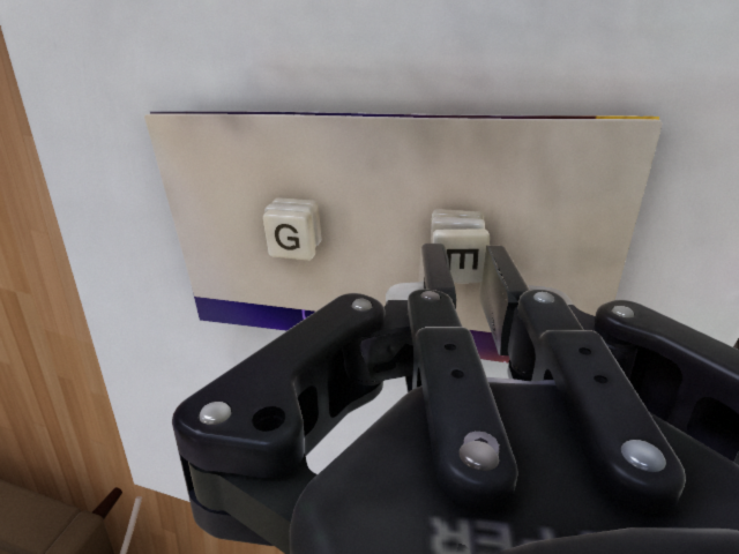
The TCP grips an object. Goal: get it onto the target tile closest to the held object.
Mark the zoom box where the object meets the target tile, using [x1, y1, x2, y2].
[390, 180, 520, 310]
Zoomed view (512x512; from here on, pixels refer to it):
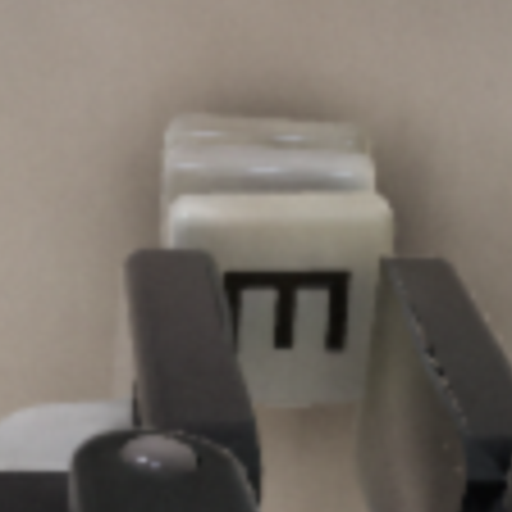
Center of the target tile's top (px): (260, 260)
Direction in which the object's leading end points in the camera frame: [0.04, -0.44, 0.90]
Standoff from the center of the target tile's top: 7.2 mm
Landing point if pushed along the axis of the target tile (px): (280, 255)
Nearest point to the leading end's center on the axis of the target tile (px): (251, 295)

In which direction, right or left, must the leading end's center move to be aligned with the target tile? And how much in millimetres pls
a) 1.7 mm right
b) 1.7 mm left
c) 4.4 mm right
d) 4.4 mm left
b

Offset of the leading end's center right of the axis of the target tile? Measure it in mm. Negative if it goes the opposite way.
+1.7

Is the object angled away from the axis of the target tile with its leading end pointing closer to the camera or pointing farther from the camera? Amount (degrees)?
Farther, 6.7°

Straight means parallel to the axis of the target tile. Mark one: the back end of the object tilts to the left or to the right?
right

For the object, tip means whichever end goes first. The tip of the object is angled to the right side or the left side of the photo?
It is angled to the left side.

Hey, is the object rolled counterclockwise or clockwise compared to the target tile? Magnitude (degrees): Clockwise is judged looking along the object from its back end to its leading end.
Clockwise, 0.4°

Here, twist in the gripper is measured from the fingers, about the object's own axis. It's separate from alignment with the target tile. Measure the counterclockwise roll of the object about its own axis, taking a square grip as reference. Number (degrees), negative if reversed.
+1.9
